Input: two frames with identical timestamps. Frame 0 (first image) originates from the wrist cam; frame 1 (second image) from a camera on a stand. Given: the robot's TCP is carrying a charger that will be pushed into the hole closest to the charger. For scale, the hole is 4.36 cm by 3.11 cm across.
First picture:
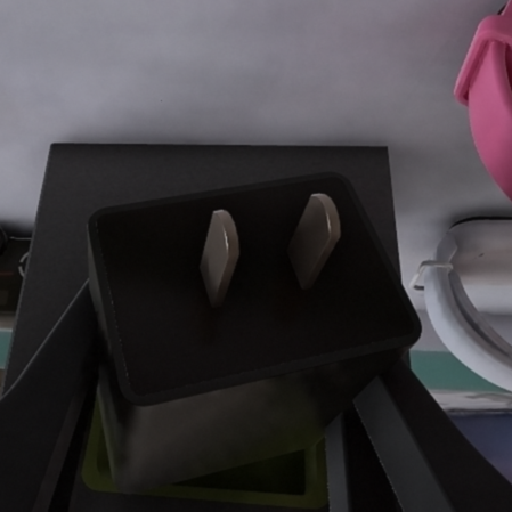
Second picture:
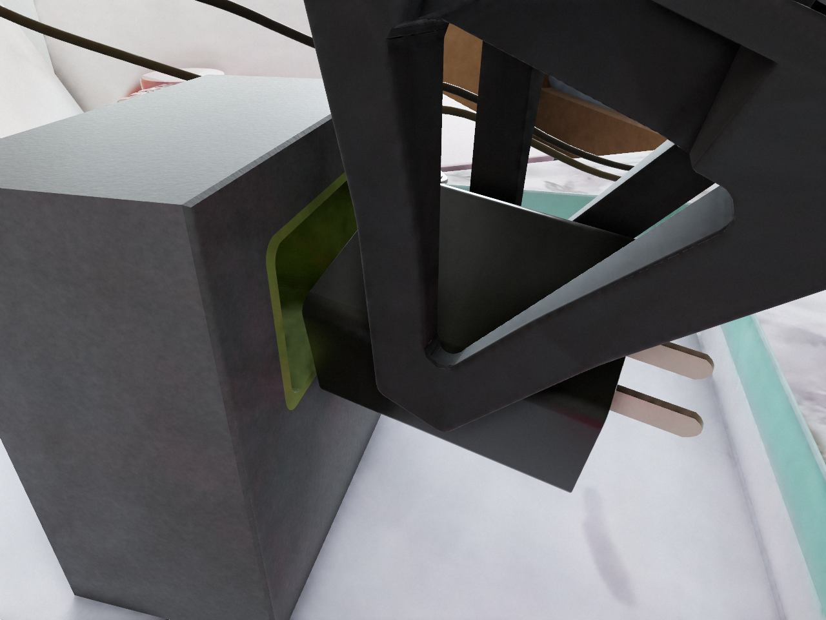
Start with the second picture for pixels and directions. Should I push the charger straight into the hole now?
No. Swing the charger's back end 12° up in the image and 5° farther from the camera, pivoting on its leading end. Roll it 19° clockwise, as seen from its back end. Then push it straight in.
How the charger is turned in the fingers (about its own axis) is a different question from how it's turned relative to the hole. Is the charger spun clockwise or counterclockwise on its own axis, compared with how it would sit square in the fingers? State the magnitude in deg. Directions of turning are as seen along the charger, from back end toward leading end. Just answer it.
19° counterclockwise
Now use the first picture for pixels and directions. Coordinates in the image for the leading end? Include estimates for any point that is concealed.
[203, 394]
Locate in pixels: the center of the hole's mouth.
[207, 403]
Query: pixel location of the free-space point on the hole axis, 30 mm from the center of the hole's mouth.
[197, 370]
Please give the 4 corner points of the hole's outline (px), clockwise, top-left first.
[113, 323], [312, 333], [317, 496], [94, 478]
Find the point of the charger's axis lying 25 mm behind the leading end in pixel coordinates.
[221, 346]
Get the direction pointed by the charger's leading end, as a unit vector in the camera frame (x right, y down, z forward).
[-0.09, 0.62, 0.78]
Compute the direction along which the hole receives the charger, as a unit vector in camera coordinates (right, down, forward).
[0.10, 0.52, 0.85]
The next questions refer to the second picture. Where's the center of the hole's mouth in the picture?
[328, 275]
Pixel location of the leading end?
[362, 279]
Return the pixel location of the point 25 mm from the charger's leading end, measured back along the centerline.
[476, 319]
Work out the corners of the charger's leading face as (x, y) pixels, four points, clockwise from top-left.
[404, 166], [407, 262], [319, 394], [297, 303]
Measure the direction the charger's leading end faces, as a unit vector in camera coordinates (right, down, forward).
[-0.90, -0.32, 0.28]
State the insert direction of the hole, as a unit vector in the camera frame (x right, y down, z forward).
[-0.97, -0.12, 0.21]
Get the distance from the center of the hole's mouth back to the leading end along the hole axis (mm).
7.1
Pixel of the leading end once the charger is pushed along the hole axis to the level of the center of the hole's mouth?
[329, 275]
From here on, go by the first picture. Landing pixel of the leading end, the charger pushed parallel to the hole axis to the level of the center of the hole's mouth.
[205, 401]
